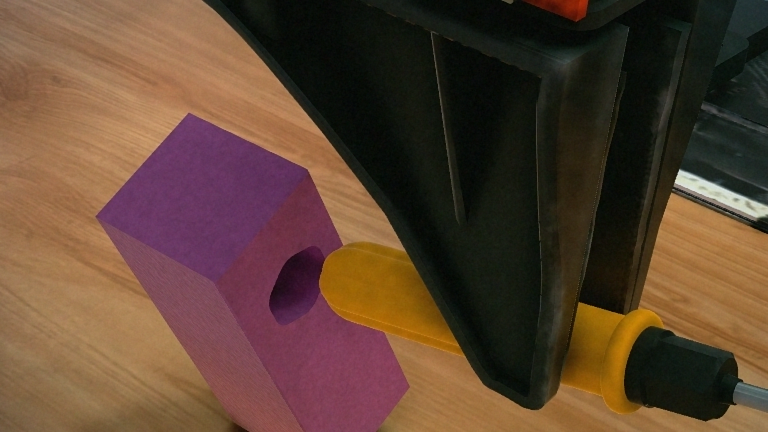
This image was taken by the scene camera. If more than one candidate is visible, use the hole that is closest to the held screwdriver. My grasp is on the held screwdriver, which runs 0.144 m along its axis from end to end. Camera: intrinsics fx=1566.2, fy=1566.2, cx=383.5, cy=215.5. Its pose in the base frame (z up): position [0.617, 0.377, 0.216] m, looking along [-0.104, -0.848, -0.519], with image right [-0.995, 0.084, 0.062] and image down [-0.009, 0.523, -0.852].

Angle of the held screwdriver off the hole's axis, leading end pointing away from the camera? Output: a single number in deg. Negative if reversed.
5
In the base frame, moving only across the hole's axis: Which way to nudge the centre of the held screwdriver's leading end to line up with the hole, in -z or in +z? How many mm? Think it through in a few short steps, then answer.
Move down in the image ≈ 5.6 mm, along [0.46, 0.47, -0.75]
Move away from the camera ≈ 10.8 mm, along [-0.53, -0.54, -0.66]
z: 5.6 × -0.75 + 10.8 × -0.66 = -11.3 mm
Answer: -z, 11.3 mm
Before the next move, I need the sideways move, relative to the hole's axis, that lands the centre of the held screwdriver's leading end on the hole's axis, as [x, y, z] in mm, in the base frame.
[-3.1, -3.2, -11.3]
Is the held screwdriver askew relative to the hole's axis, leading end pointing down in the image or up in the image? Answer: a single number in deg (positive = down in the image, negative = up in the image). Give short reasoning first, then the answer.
Leading end at [329, 272]
50 mm back along its center line: [533, 332]
If it were straight, that would be at [525, 373]
The difference has a component of 40.2 px up in the image
At about 5.23 px/mm, that's 40.2 / 5.23 = 7.7 mm
Its back end leans asin(7.7 / 50) = 9° that way, so its leading end points down in the image
Answer: 9
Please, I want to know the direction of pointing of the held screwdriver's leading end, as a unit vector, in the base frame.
[0.73, -0.66, -0.17]
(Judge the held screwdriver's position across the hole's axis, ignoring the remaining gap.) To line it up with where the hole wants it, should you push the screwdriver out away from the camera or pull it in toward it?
Push out
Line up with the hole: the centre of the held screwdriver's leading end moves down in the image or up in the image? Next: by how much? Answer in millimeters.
down, 5.6 mm
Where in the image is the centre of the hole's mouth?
[298, 285]
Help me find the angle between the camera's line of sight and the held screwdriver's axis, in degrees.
54 deg
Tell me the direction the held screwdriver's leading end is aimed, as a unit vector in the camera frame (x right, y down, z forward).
[-0.80, -0.21, 0.57]
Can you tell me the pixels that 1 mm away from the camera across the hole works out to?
2.5
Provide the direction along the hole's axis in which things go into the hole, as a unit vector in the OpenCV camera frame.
[-0.77, -0.37, 0.52]
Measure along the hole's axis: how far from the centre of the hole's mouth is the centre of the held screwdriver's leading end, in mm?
12.2 mm
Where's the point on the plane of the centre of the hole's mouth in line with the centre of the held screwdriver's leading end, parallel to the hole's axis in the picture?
[286, 249]
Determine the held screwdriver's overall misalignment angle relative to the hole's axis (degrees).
10 deg
